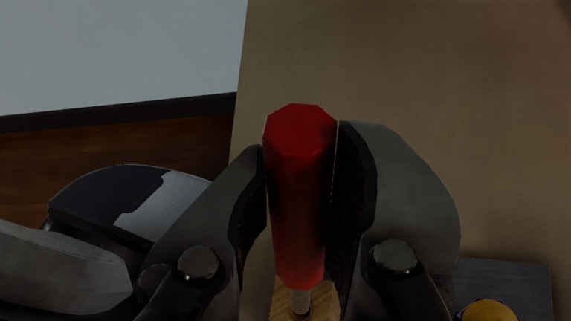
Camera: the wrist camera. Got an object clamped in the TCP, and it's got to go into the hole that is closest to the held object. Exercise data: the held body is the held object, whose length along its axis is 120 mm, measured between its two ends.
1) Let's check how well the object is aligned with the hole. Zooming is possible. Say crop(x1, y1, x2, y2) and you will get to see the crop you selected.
crop(250, 221, 350, 321)
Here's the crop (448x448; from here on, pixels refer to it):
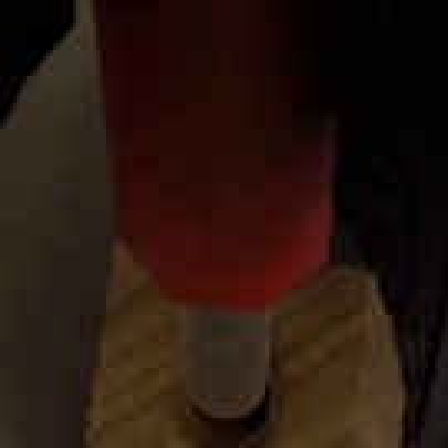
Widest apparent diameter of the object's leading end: 82 px
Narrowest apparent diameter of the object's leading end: 81 px
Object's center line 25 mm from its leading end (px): (226, 283)
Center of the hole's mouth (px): (222, 392)
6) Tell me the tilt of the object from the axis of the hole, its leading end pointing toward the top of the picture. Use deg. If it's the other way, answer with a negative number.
-14
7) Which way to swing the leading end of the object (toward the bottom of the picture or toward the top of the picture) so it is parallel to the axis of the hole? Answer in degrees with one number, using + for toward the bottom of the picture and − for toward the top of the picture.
-14
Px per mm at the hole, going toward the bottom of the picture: 9.5
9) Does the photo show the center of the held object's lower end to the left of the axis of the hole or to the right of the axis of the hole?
Right
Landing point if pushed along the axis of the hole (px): (254, 393)
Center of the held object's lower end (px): (226, 380)
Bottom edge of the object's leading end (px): (227, 421)
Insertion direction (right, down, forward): [0.25, 0.40, 0.88]
